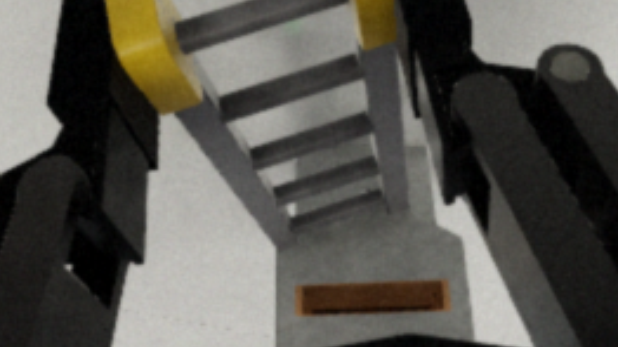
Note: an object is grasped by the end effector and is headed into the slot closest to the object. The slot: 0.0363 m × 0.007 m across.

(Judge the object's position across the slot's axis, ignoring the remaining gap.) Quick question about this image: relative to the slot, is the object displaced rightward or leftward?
It's displaced leftward.
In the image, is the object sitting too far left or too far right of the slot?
Left
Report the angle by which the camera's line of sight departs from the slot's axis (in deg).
9.1 deg
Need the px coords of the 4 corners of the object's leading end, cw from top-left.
[284, 239], [400, 201], [403, 212], [287, 250]
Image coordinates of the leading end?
[344, 226]
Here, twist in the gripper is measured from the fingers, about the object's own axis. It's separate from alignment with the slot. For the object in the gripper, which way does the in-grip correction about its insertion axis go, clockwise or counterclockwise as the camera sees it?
clockwise
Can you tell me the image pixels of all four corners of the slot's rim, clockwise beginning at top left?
[301, 286], [441, 280], [444, 309], [302, 315]
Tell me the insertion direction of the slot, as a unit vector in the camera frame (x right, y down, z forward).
[0.05, 0.51, 0.86]
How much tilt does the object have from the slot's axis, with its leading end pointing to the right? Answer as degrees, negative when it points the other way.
4.1
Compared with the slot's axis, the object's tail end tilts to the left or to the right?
left
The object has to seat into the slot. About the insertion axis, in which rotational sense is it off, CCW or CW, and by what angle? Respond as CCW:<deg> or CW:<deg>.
CCW:14.9
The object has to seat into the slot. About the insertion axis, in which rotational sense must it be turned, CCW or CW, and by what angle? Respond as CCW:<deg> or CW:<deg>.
CW:14.9
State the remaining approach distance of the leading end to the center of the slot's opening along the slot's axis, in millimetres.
Unclear from nearly end-on: probably 0 to 17 mm. A look from the side would settle it.
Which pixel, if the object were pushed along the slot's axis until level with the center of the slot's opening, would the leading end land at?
[344, 229]
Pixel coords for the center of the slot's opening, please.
[372, 297]
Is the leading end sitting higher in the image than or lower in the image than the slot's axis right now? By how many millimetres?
higher, 17.3 mm
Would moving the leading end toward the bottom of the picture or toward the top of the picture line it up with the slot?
down
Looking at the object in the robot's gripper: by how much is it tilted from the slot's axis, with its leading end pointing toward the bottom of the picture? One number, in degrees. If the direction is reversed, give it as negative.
0.4
